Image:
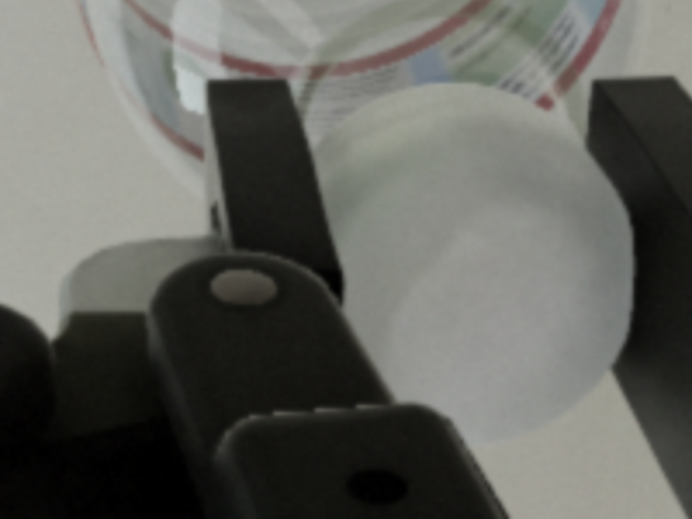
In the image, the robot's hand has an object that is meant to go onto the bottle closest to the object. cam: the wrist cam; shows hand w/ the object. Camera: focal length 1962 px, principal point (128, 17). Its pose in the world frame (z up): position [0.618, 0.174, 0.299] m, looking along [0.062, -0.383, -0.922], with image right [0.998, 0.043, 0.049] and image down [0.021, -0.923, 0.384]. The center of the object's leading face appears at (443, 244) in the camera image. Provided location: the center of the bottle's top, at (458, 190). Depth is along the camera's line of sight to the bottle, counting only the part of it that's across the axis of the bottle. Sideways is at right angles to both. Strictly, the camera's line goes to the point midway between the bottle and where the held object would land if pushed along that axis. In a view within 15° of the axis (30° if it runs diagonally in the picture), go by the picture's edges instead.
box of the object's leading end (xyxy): [275, 81, 610, 401]
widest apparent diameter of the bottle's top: 264 px
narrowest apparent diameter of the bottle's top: 226 px
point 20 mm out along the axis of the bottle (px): (512, 312)
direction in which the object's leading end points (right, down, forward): [-0.03, -0.22, 0.98]
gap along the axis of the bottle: 4.5 mm
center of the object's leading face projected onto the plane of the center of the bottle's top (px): (433, 218)
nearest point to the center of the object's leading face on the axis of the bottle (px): (469, 215)
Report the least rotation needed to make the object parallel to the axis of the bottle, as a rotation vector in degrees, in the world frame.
[10, 1, 0]
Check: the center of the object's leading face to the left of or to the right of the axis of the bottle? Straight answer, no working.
left
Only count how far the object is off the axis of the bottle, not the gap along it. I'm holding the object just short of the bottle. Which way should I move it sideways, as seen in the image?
Right.
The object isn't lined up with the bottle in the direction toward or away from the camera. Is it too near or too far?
Too far
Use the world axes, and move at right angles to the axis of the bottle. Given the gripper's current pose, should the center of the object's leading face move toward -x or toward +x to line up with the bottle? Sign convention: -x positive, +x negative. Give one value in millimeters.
-2.0
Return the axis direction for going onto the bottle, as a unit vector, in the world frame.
[0.00, 0.00, -1.00]
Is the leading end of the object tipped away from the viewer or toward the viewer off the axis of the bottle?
away
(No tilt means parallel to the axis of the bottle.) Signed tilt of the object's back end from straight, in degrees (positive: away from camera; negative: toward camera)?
-9.7°
